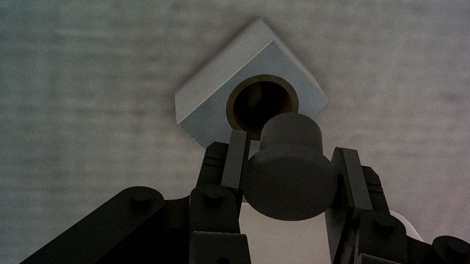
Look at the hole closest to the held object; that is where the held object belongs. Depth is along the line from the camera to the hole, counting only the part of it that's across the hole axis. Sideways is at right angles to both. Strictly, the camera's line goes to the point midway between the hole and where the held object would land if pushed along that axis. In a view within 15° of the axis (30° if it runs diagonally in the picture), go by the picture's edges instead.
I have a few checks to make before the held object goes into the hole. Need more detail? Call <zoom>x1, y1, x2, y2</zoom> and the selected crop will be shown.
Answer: <zoom>190, 80, 370, 260</zoom>
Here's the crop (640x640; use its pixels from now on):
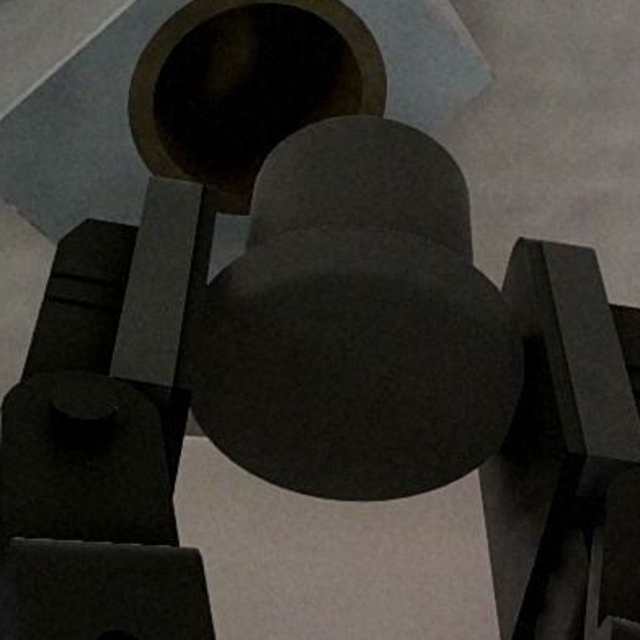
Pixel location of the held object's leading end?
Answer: (361, 193)
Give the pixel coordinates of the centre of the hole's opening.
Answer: (258, 101)
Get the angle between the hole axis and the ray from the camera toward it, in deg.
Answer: 28°
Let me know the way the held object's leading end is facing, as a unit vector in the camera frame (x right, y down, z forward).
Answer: [0.11, -0.64, 0.76]
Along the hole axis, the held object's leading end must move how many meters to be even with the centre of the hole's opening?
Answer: 0.021 m
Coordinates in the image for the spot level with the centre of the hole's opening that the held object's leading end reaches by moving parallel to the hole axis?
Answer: (320, 101)
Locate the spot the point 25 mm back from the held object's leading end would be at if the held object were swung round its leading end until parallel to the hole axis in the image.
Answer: (420, 328)
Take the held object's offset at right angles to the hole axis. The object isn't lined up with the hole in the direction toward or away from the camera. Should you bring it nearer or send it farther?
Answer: Nearer
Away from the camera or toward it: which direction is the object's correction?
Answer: Toward the camera.
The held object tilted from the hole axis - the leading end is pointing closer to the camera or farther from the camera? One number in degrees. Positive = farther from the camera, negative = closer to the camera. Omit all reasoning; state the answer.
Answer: -6
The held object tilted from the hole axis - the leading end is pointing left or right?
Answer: Right
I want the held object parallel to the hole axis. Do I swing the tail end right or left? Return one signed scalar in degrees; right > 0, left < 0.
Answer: 16
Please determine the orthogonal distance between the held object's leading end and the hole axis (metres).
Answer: 0.007 m
